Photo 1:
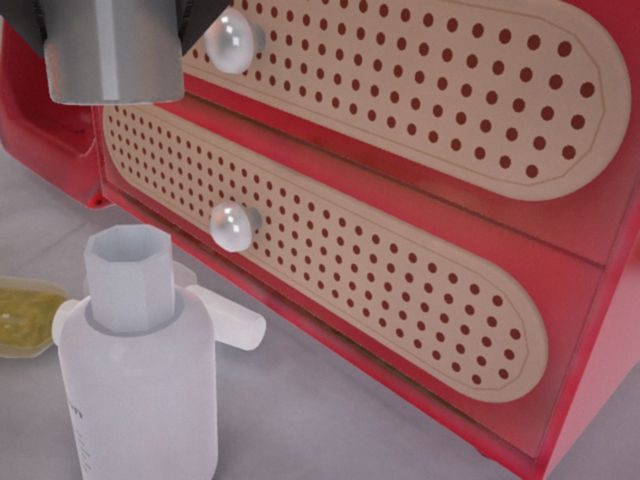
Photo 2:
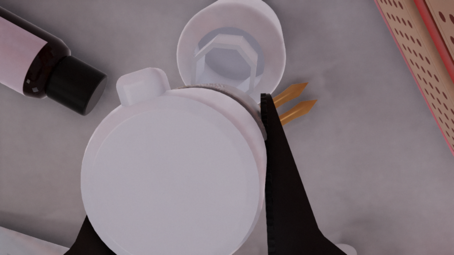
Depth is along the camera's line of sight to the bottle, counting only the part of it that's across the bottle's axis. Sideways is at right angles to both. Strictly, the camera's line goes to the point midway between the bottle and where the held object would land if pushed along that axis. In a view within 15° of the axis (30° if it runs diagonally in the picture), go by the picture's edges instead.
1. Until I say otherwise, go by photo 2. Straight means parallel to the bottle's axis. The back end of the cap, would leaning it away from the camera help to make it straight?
Yes
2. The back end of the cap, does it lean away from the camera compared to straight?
No
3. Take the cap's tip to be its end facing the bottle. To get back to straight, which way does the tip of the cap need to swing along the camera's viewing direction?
Toward the camera
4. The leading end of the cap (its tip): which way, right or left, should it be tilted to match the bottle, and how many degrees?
Left, 5°
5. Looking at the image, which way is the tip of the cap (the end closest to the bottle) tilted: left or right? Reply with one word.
right
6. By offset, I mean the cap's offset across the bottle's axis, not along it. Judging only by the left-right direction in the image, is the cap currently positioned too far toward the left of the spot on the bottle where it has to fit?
No
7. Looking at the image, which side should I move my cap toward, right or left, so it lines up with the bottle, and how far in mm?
Left, 3.8 mm
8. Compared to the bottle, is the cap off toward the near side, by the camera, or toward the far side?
Toward the far side, 5.2 mm.
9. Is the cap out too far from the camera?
Yes
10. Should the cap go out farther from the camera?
No
